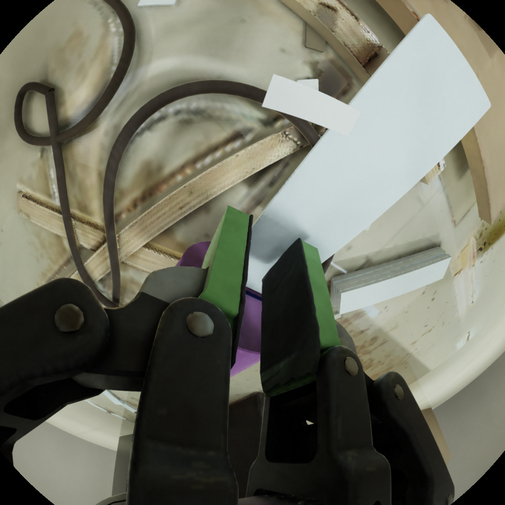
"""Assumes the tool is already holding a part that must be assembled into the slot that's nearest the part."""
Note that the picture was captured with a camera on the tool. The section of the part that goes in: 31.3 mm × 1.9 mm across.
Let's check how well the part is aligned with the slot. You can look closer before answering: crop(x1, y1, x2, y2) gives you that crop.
crop(180, 80, 460, 360)
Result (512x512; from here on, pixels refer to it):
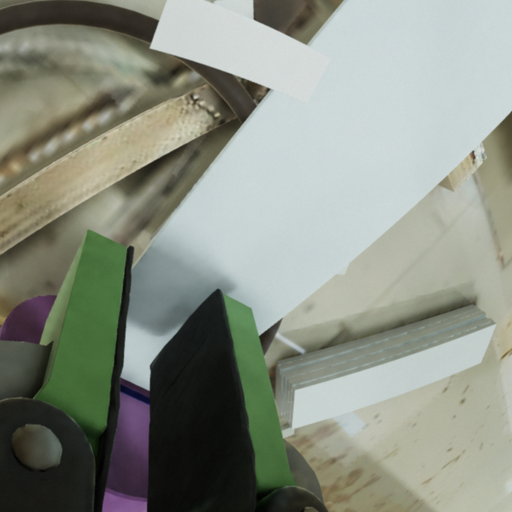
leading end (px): (122, 376)
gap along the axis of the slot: 0.2 cm
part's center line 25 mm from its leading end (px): (175, 323)
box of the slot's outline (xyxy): [62, 356, 161, 409]
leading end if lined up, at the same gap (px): (120, 380)
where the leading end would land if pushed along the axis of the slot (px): (117, 381)

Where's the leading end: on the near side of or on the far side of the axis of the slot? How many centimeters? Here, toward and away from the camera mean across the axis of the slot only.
0.2 cm to the far side

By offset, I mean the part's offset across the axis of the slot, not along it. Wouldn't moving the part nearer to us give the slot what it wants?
Yes
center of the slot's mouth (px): (114, 385)

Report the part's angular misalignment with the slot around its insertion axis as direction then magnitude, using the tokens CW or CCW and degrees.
CW 7

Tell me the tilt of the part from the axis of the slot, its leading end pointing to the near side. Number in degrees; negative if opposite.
-17

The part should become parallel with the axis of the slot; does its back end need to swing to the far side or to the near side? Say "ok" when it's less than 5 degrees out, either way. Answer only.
far side
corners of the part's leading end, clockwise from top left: (70, 348), (171, 395), (171, 401), (68, 354)
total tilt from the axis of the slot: 17 degrees
